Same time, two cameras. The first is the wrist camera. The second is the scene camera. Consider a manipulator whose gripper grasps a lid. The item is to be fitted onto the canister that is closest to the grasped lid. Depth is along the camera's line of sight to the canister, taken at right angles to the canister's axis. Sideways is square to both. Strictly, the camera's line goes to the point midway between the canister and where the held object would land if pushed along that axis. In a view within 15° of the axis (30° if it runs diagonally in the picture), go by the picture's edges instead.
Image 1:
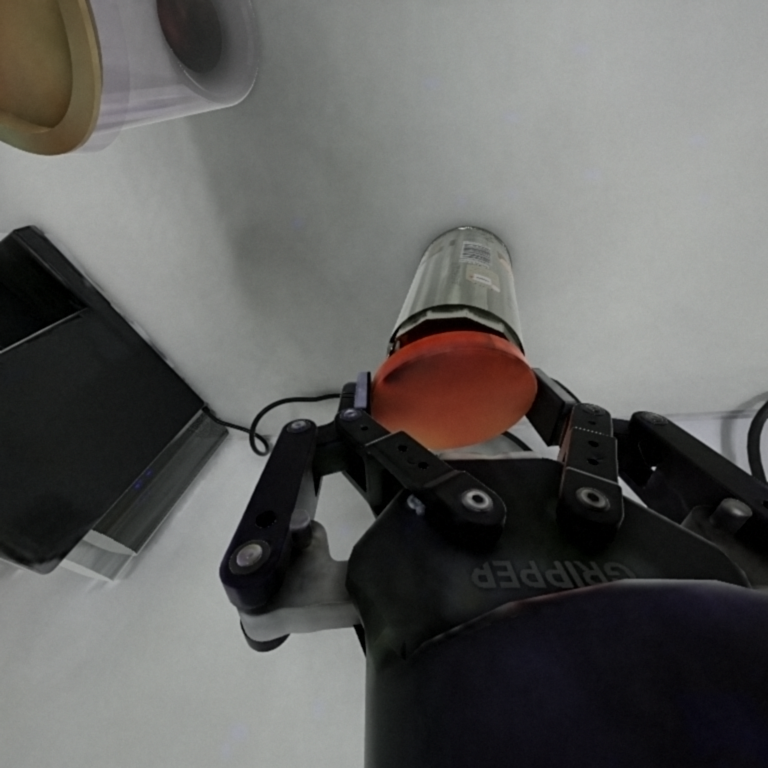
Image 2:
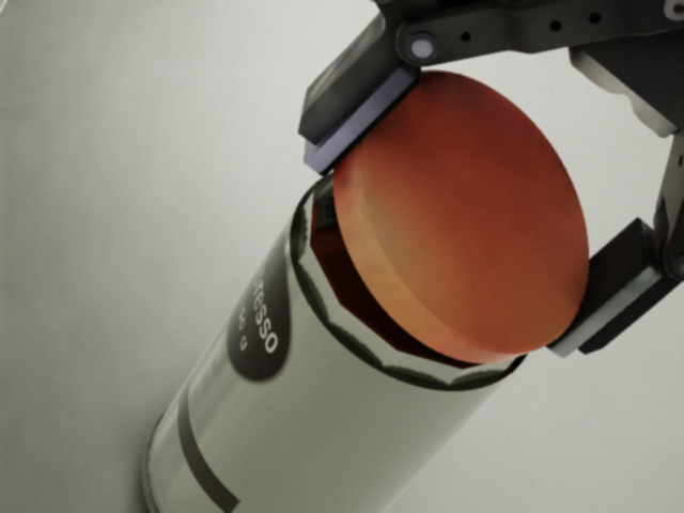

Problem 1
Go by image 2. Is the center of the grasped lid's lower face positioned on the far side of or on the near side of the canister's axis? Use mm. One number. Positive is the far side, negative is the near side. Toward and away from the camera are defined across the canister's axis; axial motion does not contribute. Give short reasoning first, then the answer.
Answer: Image 2: leading end at (453, 222), canister at (431, 254)
Image 1: leading end at (447, 392), canister at (450, 375)
Let g be the gap along the axis, d the offset away from image 2's camera, and s the offset to the right in image 2
s ≈ -0.5 mm
In image 2 it looks 9.9 mm out along the axis: 0.71 g + 0.7 d = 9.9
In image 1 it looks 8.3 mm out along the axis: 0.64 g - 0.73 d + 0.24 s = 8.3
Solving: g = 13.6 mm, d = 0.4 mm
Answer: +0.4
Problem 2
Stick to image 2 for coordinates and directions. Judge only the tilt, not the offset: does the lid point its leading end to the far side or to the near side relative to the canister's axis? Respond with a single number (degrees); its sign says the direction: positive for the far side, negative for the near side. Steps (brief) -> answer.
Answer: Leading end at (453, 222)
10 mm back along its center line: (478, 207)
If it were straight, that would be at (471, 198)
The difference has a component of 0.9 px to the near side
At about 2.69 px/mm, that's 0.9 / 2.69 = 0.3 mm
Its tail end leans asin(0.3 / 10) = 2° that way, so its leading end points to the far side
Answer: +2
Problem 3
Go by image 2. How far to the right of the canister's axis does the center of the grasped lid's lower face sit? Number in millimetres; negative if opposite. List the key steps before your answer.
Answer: Leading end at (453, 222), canister at (431, 254)
Gap along the axis ≈ 13.6 mm
Pushed straight on, it lands at (430, 252)
Its miss has a component of 1.8 px left
Scale that way ≈ 3.83 px/mm
Offset = 1.8 / 3.83 = 0.5 mm
Answer: -0.5
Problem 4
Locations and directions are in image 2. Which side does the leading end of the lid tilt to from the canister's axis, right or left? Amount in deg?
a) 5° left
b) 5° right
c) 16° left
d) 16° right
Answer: c
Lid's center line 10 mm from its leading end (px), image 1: (451, 408)
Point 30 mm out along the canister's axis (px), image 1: (445, 417)
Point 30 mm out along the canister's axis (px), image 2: (483, 185)
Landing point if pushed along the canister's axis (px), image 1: (450, 374)
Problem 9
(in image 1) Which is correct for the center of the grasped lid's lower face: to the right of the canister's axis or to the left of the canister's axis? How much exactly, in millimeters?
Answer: Left, 0.3 mm
